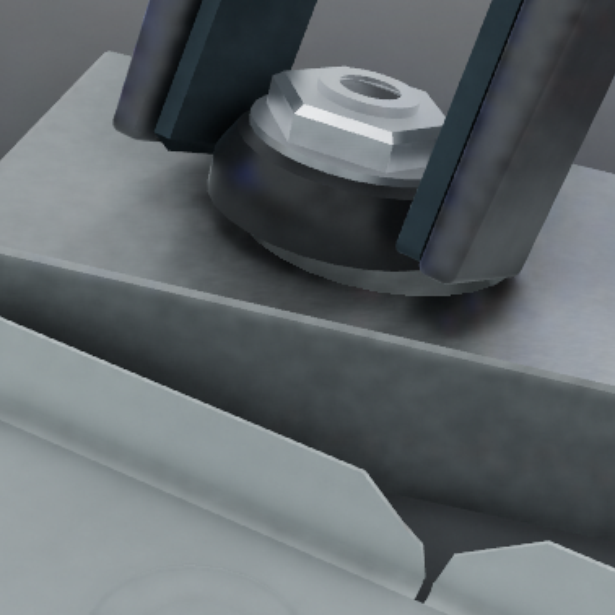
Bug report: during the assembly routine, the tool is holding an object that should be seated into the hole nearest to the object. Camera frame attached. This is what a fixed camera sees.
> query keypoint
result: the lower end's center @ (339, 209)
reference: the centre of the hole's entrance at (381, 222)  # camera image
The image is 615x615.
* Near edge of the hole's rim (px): (369, 290)
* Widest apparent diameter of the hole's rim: 291 px
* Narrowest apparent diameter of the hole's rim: 126 px
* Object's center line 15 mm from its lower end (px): (370, 87)
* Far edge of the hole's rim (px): (391, 165)
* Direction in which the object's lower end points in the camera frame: [-0.29, 0.88, 0.37]
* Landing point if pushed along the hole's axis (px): (336, 225)
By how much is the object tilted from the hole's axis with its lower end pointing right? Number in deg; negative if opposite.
-2.4
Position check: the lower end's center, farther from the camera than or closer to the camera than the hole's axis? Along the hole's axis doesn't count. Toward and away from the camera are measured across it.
Closer
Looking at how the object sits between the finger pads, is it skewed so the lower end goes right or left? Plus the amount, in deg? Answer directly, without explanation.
Right, 0.7°
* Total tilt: 3.9°
